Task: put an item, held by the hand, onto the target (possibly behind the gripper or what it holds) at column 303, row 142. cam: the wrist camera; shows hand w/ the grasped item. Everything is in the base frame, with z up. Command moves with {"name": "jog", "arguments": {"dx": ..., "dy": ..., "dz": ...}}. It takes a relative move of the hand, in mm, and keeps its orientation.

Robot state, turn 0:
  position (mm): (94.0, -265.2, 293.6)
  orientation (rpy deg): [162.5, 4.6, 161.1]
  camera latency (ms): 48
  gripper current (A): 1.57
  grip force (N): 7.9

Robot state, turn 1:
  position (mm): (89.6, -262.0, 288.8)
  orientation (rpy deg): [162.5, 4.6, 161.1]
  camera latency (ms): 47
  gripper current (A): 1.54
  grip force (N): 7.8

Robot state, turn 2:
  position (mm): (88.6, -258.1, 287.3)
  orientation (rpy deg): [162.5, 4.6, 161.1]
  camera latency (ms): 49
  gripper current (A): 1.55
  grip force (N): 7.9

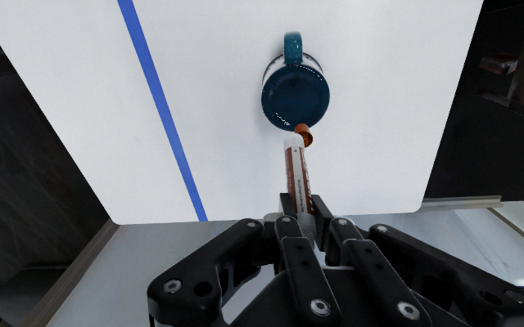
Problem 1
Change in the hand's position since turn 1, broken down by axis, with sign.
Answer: (-1.0, 3.9, -1.5)
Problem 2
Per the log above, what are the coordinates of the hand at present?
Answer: (88.6, -258.1, 287.3)
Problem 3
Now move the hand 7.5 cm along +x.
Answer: {"name": "jog", "arguments": {"dx": 75.0, "dy": 0.0, "dz": 0.0}}
